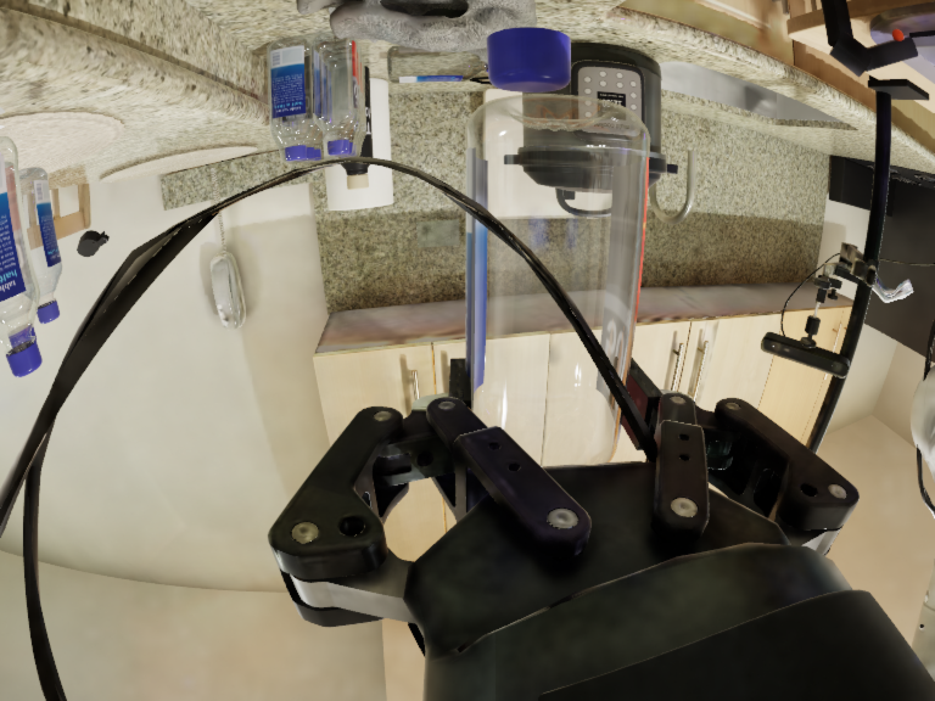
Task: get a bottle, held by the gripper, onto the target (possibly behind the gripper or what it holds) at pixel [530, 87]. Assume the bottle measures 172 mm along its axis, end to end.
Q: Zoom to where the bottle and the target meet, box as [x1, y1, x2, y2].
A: [370, 0, 700, 330]
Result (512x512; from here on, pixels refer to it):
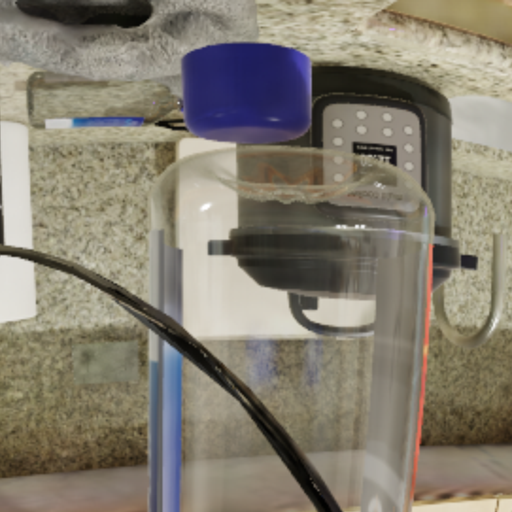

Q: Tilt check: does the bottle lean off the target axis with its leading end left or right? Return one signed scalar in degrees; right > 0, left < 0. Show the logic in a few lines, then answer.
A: Leading end at (287, 168)
50 mm back along its center line: (283, 378)
If it were straight, that would be at (286, 376)
The difference has a component of 3.8 px left
At about 4.19 px/mm, that's 3.8 / 4.19 = 0.9 mm
Its rear end leans asin(0.9 / 50) = 1° that way, so its leading end points right
So: +1

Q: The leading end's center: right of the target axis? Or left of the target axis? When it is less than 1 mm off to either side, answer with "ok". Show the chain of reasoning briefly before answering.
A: Leading end at (287, 168), target at (248, 136)
Gap along the axis ≈ 9.3 mm
Pushed straight on, it lands at (286, 130)
Its miss has a component of 38.5 px right
Scale that way ≈ 4.27 px/mm
Offset = 38.5 / 4.27 = 9.0 mm
So: right

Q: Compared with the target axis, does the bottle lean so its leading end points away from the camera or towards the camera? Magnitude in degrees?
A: 4 deg away

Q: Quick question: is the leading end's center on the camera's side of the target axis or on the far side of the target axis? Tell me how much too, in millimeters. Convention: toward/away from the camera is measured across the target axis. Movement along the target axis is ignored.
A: Unclear from this view: somewhere between 14.0 mm to the camera's side and 2.0 mm to the camera's side. A closer look or another angle would help.
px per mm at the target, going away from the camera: 0.7
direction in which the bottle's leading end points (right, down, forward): [0.00, -0.94, -0.35]
